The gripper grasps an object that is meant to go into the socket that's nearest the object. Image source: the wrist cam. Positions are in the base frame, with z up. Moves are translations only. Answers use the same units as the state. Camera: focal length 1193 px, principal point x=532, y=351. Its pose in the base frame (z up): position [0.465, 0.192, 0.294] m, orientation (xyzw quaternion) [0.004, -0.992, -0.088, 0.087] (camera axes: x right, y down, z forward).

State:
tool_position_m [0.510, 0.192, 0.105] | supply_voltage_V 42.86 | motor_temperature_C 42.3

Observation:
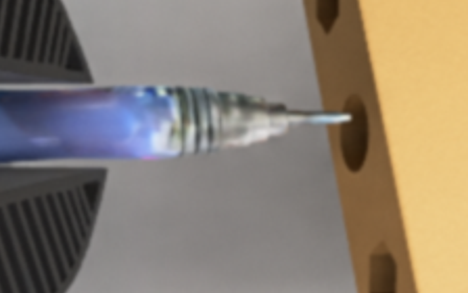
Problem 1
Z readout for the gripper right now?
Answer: 0.105
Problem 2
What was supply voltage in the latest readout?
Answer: 42.86 V
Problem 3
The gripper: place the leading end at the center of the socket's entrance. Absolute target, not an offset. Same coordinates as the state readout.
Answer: [0.509, 0.195, 0.097]
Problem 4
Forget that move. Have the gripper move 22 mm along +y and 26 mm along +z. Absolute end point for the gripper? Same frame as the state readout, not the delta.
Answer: [0.510, 0.214, 0.131]
